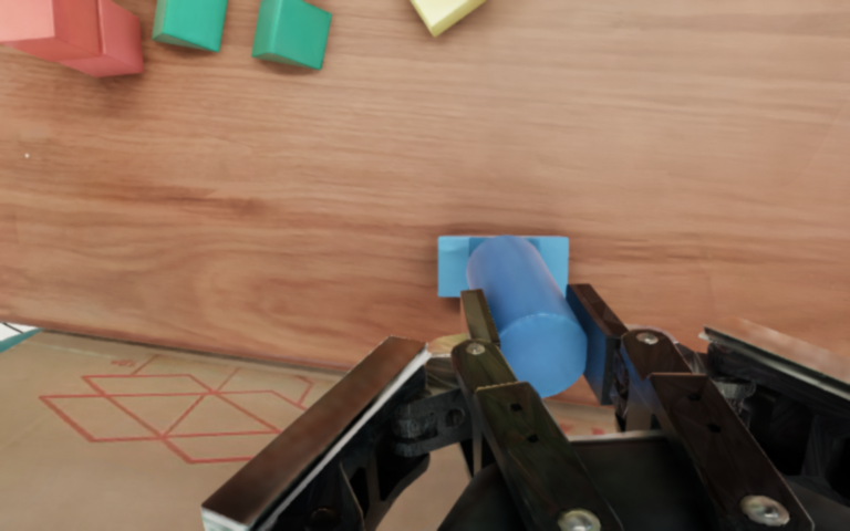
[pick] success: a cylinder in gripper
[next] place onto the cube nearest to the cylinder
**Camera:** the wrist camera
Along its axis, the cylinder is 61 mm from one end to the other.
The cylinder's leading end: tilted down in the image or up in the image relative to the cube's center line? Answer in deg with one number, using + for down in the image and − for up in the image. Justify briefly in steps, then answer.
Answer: Leading end at (503, 269)
50 mm back along its center line: (530, 338)
If it were straight, that would be at (508, 282)
The difference has a component of 57.2 px down in the image
At about 3.27 px/mm, that's 57.2 / 3.27 = 17.5 mm
Its rear end leans asin(17.5 / 50) = 20° that way, so its leading end points up in the image
=> -20
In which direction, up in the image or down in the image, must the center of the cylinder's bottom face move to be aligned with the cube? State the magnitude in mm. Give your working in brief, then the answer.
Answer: Leading end at (503, 269), cube at (503, 274)
Gap along the axis ≈ 7.0 mm
Pushed straight on, it lands at (503, 268)
Its miss has a component of 6.3 px up in the image
Scale that way ≈ 2.45 px/mm
Offset = 6.3 / 2.45 = 2.6 mm
=> 2.6 mm down
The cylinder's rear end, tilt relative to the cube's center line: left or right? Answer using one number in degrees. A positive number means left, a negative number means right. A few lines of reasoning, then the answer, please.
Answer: Leading end at (503, 269)
50 mm back along its center line: (530, 338)
If it were straight, that would be at (508, 282)
The difference has a component of 23.6 px right
At about 3.35 px/mm, that's 23.6 / 3.35 = 7.0 mm
Its rear end leans asin(7.0 / 50) = 8° that way, so its leading end points left
=> -8
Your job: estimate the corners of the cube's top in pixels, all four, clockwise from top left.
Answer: (468, 236), (541, 238), (539, 312), (467, 310)
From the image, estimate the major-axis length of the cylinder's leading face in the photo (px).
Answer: 76
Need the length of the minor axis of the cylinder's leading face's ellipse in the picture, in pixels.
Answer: 67
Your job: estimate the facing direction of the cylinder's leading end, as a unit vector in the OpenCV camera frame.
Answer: [-0.03, -0.41, 0.91]
